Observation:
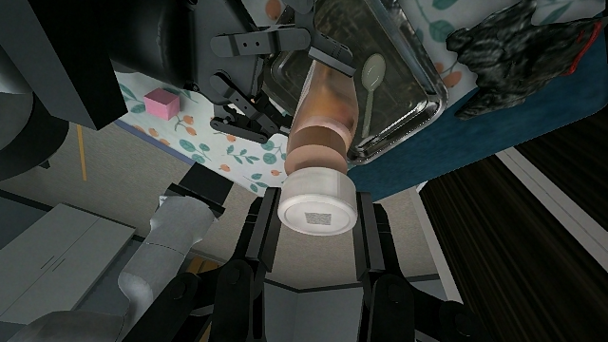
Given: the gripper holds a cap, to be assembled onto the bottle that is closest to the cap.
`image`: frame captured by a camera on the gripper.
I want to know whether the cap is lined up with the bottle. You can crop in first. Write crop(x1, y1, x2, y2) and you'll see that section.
crop(270, 100, 390, 220)
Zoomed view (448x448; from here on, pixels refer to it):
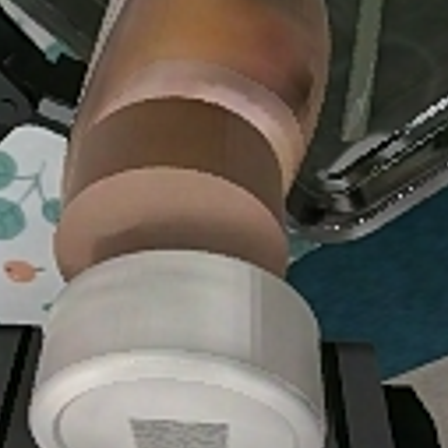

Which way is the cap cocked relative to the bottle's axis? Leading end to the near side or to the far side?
near side

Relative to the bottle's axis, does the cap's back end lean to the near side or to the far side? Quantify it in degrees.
far side, 2 deg

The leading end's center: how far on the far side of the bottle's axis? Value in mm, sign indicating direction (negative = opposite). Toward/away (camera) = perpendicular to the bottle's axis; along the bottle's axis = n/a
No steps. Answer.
8

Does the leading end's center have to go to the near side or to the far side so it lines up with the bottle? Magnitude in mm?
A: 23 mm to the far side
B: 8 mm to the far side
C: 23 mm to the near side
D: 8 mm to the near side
D

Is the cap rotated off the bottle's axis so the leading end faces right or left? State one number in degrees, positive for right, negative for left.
-1

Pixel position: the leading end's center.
(180,340)

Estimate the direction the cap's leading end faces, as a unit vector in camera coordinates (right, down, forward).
[0.11, -0.74, 0.67]

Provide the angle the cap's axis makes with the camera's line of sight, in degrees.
54 deg

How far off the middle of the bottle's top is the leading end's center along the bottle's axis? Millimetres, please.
9 mm

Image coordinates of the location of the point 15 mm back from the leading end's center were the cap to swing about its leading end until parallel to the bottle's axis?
(174,425)

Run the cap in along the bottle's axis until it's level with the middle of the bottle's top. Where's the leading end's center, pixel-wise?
(184,295)
